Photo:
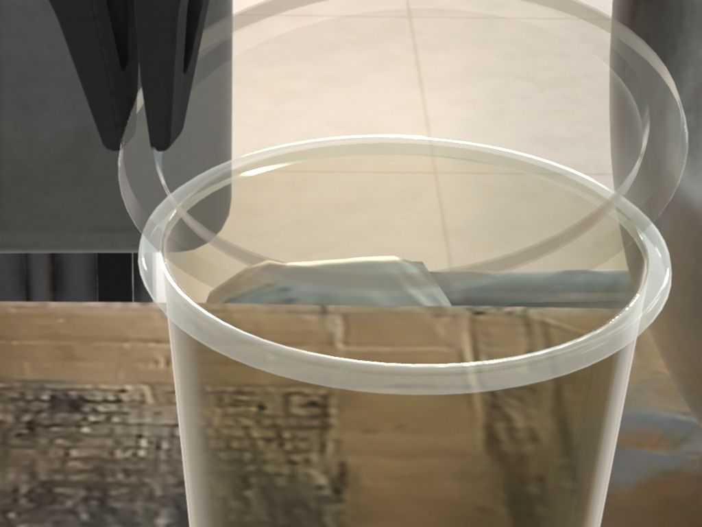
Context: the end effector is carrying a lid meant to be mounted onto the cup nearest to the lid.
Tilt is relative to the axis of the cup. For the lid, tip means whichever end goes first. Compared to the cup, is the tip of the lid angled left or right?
Right.

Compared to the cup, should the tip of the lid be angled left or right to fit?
Left.

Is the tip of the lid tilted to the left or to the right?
The tip is tilted to the right.

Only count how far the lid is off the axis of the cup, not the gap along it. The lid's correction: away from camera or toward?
Away from the camera.

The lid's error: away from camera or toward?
Toward the camera.

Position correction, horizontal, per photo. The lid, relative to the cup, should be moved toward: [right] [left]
Right

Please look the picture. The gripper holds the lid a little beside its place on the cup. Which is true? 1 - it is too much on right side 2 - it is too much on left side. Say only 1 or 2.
2

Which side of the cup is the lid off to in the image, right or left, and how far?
Left, 2 mm

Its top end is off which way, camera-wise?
Toward the camera.

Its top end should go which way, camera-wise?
Away from the camera.

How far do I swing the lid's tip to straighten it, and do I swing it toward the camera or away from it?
11°, toward the camera
